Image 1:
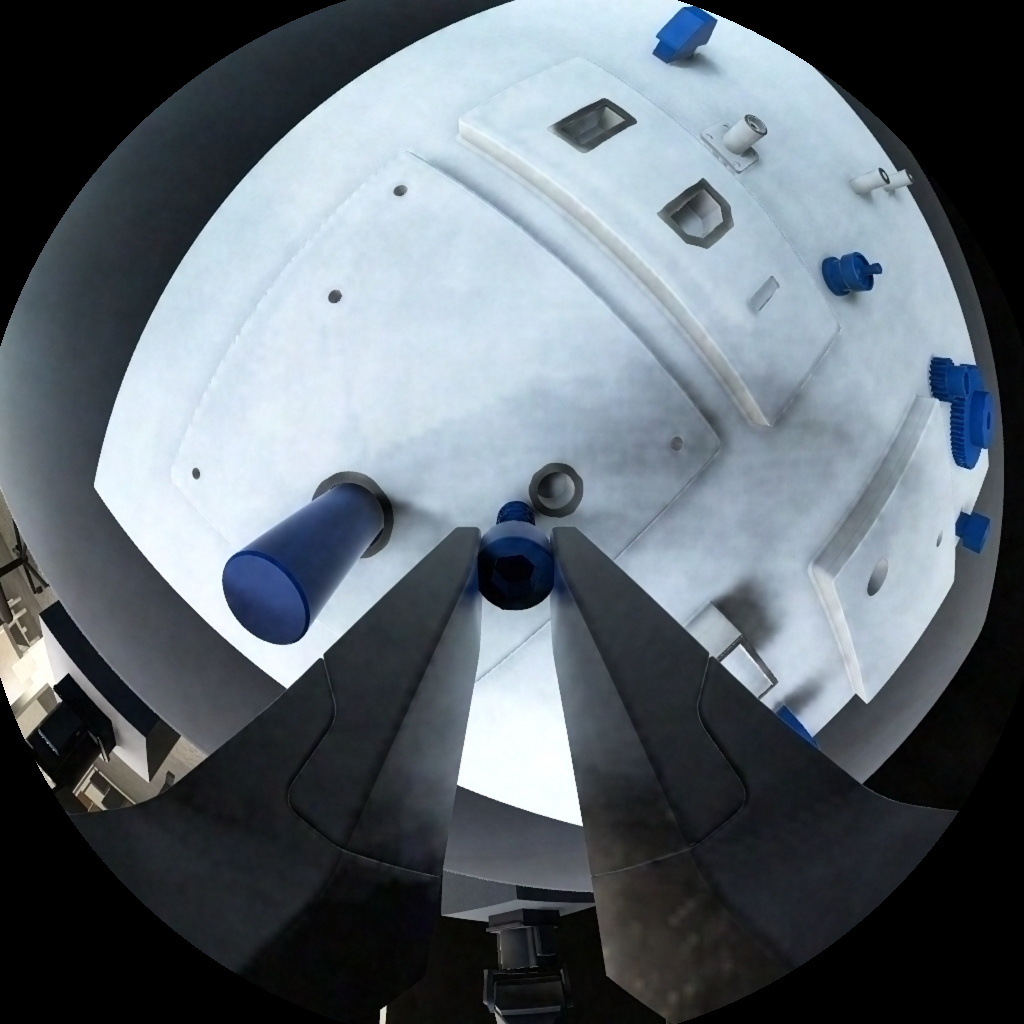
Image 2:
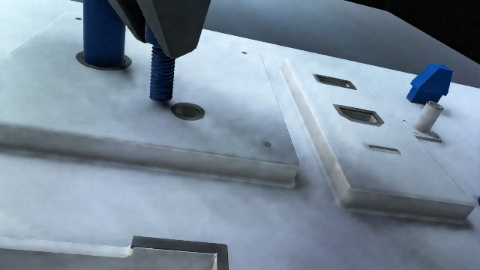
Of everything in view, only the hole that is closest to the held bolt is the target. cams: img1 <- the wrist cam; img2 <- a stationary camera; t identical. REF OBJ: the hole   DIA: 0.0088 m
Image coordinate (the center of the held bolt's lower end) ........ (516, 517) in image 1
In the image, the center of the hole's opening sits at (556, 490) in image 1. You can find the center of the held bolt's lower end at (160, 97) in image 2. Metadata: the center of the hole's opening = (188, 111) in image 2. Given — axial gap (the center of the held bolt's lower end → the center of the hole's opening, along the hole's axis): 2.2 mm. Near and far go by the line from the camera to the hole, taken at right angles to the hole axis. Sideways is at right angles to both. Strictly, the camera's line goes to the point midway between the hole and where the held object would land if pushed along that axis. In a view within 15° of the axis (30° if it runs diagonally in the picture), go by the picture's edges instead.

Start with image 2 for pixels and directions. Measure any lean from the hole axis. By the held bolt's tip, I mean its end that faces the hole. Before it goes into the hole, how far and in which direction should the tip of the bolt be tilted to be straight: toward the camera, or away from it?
3° away from the camera
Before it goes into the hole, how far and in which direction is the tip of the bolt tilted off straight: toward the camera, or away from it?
3° toward the camera
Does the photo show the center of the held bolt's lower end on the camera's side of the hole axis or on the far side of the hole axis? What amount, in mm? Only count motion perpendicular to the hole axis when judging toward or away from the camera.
3.2 mm to the far side
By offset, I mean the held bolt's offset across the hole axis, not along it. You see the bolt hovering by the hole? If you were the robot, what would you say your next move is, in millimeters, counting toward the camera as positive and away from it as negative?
+3.2 mm
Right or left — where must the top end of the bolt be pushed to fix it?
It must be pushed to the right.
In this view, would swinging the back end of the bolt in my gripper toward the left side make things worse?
Yes
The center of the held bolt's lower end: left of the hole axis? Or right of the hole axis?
Left
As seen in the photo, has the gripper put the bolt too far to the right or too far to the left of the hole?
It has put it too far to the left.
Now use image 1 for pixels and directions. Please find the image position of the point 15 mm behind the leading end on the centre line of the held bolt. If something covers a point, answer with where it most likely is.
(515, 543)
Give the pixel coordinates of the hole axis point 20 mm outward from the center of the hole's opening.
(576, 518)
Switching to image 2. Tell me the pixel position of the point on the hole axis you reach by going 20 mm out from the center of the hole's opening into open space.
(197, 60)
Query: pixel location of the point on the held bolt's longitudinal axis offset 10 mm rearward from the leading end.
(162, 71)
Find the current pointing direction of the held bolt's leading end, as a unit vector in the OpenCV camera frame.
[-0.18, 0.85, 0.49]
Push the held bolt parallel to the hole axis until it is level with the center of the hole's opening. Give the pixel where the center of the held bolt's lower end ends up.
(160, 102)
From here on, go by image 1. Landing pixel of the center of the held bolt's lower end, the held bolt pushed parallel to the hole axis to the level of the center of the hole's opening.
(515, 514)
